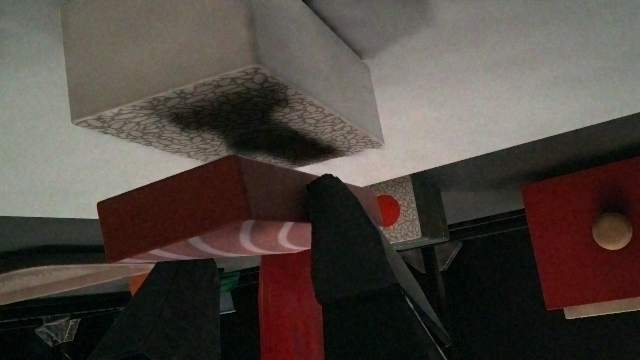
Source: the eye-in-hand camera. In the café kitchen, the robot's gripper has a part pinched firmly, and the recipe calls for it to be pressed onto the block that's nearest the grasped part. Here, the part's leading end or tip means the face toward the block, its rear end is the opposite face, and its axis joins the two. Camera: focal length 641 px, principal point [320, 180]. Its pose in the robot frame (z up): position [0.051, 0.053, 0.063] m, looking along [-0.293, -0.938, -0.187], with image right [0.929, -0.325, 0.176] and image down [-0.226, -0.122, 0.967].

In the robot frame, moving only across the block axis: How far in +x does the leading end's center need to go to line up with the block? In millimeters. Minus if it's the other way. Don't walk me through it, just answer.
0.0

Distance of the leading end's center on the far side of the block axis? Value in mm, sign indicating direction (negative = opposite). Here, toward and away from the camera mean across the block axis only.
0.0

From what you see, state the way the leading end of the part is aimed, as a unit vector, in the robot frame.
[-0.07, 0.04, -1.00]

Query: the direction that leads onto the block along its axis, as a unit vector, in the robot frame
[0.00, 0.00, -1.00]

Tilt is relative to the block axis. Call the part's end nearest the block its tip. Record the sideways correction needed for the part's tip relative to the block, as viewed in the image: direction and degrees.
Right, 4.5°

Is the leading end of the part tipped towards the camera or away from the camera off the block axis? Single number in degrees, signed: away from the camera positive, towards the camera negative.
-0.4

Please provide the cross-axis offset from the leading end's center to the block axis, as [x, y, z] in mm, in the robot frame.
[0.0, 0.0, 0.0]
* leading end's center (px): [268, 194]
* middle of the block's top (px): [260, 145]
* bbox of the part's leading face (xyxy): [90, 152, 375, 217]
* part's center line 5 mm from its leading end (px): [274, 218]
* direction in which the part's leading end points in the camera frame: [-0.25, -0.95, 0.17]
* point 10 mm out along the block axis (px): [268, 193]
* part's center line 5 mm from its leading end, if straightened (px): [272, 219]
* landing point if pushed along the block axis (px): [260, 145]
